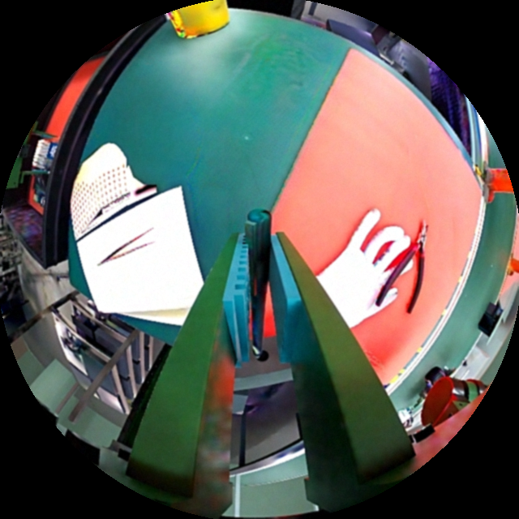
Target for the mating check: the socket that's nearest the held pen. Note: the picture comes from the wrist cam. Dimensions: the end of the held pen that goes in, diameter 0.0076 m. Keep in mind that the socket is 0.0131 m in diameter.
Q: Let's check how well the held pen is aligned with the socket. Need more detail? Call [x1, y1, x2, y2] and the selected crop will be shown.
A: [220, 310, 320, 410]
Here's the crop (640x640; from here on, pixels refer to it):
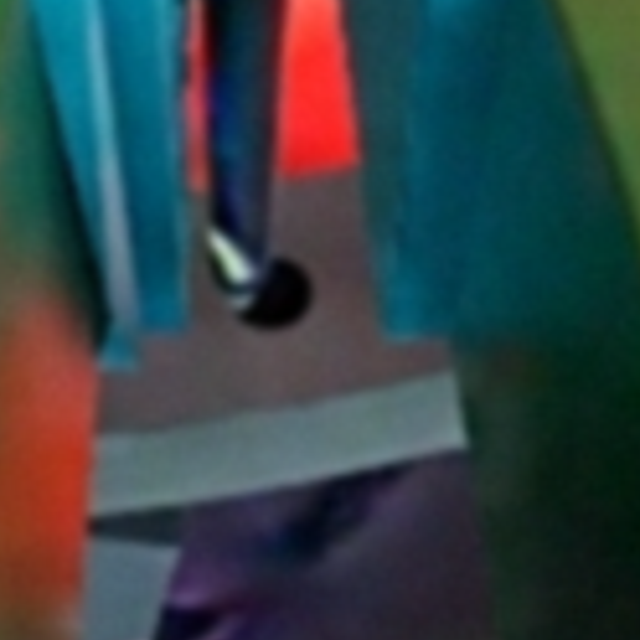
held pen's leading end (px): (240, 304)
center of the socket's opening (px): (269, 292)
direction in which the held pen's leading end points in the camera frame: [-0.01, 0.76, 0.65]
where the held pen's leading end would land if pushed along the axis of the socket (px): (240, 316)
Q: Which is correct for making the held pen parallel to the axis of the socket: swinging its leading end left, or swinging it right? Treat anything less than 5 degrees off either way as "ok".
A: ok
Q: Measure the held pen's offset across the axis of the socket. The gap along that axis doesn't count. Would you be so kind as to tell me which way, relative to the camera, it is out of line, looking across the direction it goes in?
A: Toward the camera
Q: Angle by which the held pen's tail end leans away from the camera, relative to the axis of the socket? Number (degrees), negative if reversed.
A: -7
